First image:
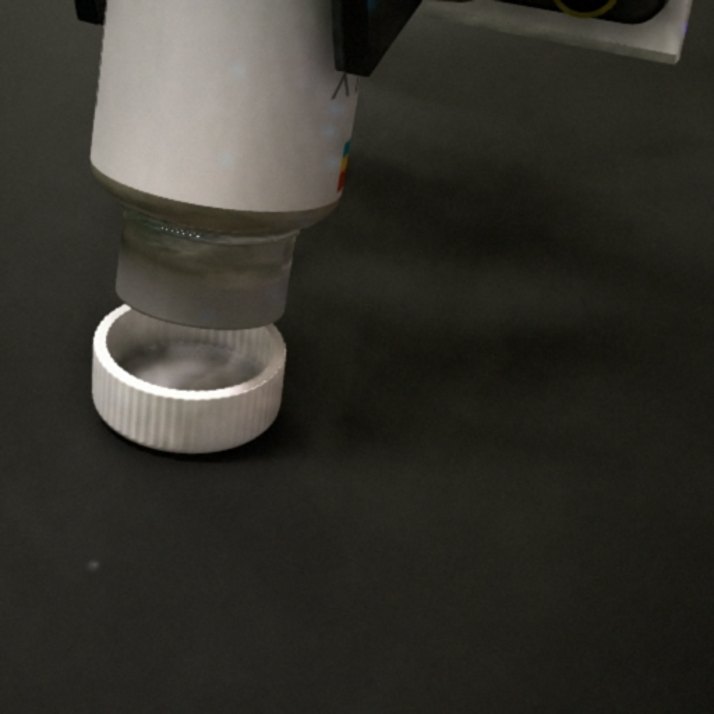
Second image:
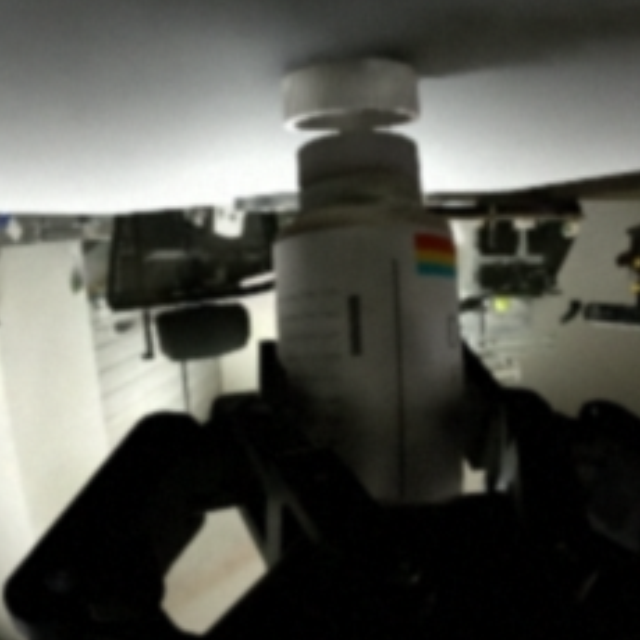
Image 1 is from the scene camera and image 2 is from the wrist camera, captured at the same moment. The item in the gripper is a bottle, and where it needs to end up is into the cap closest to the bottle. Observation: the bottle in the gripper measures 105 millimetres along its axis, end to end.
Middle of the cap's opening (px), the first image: (190, 342)
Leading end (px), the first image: (200, 298)
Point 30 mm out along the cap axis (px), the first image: (198, 215)
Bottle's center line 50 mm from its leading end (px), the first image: (232, 57)
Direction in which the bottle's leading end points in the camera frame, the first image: [-0.16, 0.92, 0.36]
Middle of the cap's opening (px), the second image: (352, 122)
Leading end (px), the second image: (357, 152)
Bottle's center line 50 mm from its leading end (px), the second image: (368, 328)
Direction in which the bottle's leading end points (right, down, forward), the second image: [-0.03, -1.00, 0.06]
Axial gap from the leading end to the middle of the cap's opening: 0.93 cm
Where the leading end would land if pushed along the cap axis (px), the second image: (354, 120)
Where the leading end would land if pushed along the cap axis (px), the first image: (197, 336)
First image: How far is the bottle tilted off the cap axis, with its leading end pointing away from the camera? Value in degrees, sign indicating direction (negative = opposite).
-12.1
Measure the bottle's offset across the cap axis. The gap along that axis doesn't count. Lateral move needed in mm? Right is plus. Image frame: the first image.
-1.4 mm
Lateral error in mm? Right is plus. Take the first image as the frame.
1.4 mm
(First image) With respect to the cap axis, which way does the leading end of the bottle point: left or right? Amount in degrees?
Left, 3.5 degrees
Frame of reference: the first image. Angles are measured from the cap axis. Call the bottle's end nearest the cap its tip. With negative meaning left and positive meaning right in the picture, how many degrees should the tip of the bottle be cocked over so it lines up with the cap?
3.5°
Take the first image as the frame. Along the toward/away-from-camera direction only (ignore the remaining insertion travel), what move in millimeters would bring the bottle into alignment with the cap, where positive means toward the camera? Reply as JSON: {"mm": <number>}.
{"mm": 2.7}
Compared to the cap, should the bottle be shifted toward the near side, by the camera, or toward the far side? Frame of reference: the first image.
Toward the near side, 2.7 mm.
